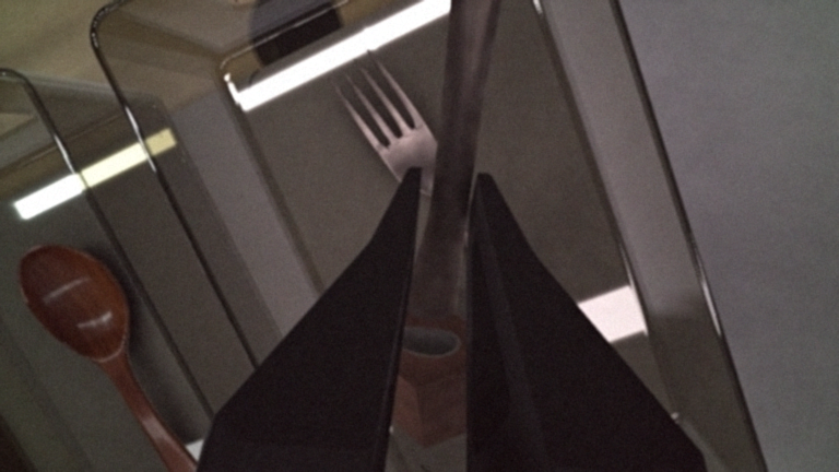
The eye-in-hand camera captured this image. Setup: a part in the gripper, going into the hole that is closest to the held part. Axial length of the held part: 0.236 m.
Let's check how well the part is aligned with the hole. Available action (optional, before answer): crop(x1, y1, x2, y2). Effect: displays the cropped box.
crop(300, 170, 550, 420)
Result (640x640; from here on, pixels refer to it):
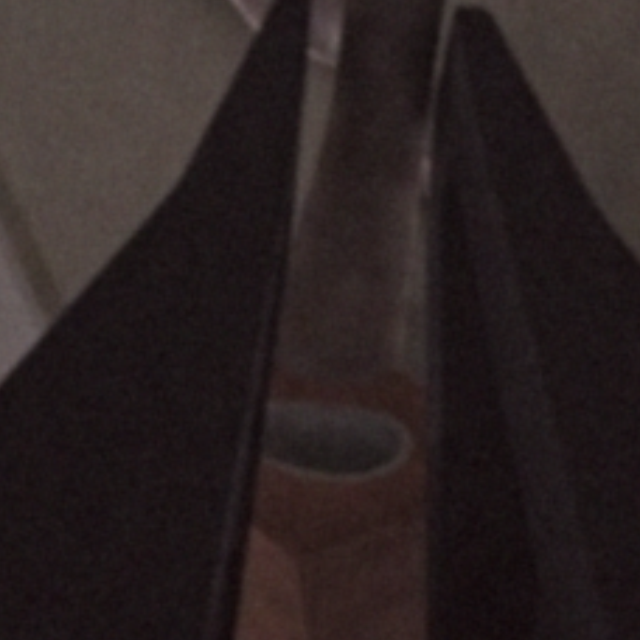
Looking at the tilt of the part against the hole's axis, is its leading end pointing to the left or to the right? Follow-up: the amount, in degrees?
left, 7°
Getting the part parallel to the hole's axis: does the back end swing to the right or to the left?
left
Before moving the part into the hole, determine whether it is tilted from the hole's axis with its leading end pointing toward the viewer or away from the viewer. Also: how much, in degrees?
away, 5°
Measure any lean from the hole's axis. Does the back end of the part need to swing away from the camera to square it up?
Yes
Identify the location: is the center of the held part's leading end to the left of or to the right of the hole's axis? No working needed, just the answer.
right
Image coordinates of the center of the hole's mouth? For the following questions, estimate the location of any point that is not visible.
[322, 439]
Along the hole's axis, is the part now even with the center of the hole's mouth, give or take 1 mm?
no
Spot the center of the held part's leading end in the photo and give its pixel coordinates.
[327, 378]
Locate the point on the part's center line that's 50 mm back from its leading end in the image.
[358, 134]
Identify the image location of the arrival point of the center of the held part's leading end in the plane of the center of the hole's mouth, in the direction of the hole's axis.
[329, 400]
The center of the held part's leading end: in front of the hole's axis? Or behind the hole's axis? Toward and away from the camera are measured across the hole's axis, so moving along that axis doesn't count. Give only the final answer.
behind
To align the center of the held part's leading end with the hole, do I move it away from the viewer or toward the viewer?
toward
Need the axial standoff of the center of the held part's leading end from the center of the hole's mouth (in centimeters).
0.53 cm
